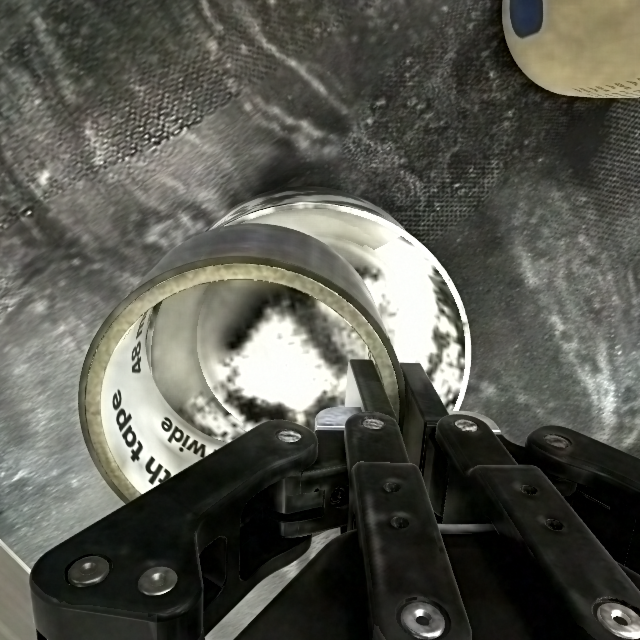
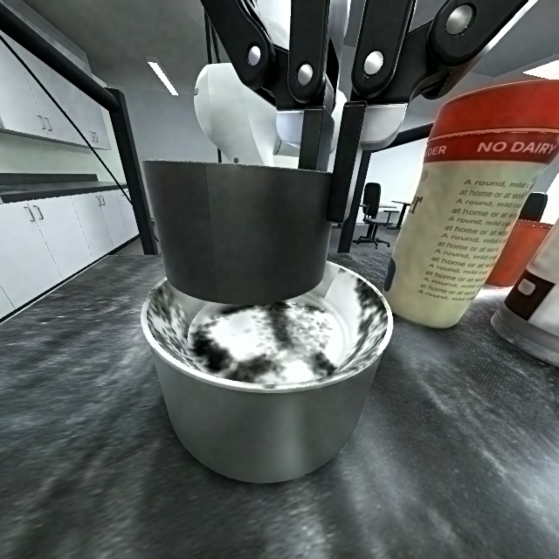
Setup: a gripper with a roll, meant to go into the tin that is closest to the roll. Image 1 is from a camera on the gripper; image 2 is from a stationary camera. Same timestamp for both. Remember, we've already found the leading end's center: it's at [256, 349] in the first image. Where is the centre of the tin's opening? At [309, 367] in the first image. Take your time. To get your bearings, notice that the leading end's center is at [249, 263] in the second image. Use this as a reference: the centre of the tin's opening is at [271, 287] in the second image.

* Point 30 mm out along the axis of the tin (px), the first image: [312, 404]
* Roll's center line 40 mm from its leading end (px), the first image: [247, 401]
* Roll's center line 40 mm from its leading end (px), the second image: [247, 189]
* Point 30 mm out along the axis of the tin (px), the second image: [273, 231]
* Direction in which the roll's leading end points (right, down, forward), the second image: [-0.05, 0.89, 0.45]
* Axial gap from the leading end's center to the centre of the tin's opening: 6.4 mm
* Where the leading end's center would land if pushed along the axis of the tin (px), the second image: [249, 273]
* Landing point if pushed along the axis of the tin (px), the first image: [257, 343]
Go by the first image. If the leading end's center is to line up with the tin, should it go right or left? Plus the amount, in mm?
Right, 19.0 mm
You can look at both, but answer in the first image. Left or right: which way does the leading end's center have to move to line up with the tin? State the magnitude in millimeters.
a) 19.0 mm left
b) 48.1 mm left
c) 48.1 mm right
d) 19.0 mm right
d
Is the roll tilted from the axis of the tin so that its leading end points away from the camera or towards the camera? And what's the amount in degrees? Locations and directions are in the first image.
0 degrees
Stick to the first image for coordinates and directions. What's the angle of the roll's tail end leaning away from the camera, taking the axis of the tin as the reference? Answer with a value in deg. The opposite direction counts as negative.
0
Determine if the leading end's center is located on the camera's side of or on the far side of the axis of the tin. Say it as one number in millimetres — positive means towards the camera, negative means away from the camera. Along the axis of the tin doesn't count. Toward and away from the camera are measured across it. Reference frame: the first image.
+8.7
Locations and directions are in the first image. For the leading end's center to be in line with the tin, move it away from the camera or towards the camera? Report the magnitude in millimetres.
Away, 8.7 mm
